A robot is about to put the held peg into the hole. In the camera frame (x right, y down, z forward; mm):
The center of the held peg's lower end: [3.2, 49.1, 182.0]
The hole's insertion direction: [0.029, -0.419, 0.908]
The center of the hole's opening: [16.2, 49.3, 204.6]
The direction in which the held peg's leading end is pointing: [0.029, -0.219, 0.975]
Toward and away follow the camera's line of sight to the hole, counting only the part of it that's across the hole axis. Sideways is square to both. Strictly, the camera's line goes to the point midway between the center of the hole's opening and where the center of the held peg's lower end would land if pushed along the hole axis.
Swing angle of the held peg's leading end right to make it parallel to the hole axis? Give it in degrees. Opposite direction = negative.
0.5
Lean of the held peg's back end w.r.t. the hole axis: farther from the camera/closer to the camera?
closer
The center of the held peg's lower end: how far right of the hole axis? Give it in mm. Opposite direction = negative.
-12.0
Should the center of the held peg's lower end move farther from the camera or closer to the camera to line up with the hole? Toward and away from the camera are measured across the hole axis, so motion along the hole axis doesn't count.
farther
